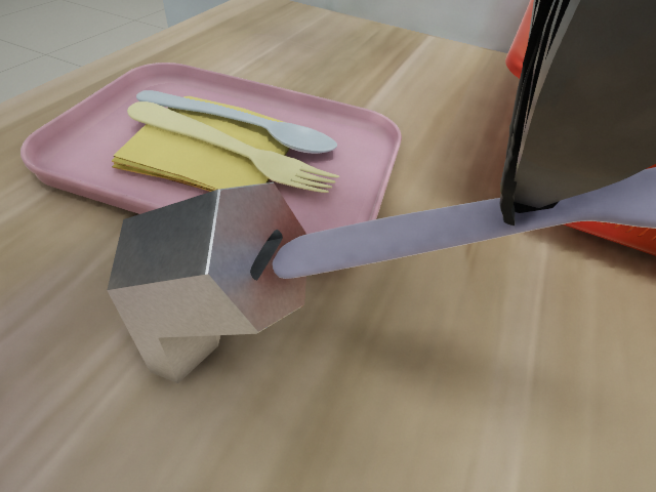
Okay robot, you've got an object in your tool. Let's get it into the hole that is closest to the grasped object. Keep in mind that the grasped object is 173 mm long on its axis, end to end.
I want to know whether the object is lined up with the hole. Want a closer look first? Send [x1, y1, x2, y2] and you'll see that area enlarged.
[160, 130, 430, 400]
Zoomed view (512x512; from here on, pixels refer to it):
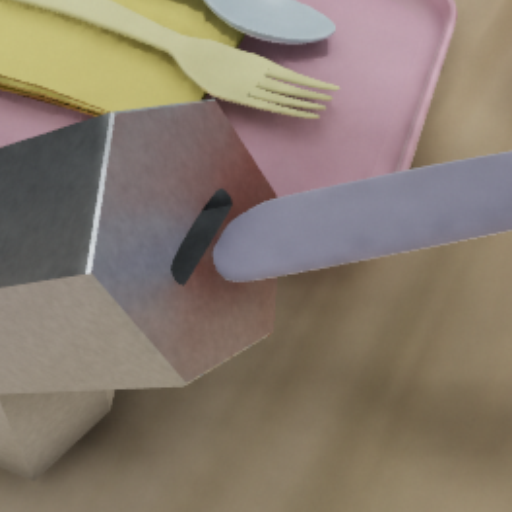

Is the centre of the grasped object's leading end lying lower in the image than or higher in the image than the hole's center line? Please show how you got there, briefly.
Leading end at (221, 242), hole at (202, 232)
Gap along the axis ≈ 2.9 mm
Pushed straight in, it lands at (208, 244)
Its miss has a component of 12.3 px down in the image
Scale that way ≈ 5.68 px/mm
Offset = 12.3 / 5.68 = 2.2 mm
So: Lower

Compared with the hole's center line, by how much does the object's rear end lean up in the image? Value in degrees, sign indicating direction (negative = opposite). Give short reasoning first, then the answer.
Leading end at (221, 242)
50 mm back along its center line: (492, 195)
If it were straight, that would be at (492, 195)
The difference has a component of 0.5 px up in the image
At about 7.13 px/mm, that's 0.5 / 7.13 = 0.1 mm
Its rear end leans asin(0.1 / 50) = 0° that way
So: 0

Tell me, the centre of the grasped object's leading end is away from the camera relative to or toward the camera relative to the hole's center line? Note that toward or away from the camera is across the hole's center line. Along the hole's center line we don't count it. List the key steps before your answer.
Leading end at (221, 242), hole at (202, 232)
Gap along the axis ≈ 2.9 mm
Pushed straight in, it lands at (208, 244)
Its miss has a component of 4.7 px away from the camera
Scale that way ≈ 3.74 px/mm
Offset = 4.7 / 3.74 = 1.3 mm
So: Away
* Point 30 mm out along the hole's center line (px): (347, 206)
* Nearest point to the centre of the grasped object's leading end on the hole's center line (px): (214, 230)
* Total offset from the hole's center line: 2.5 mm
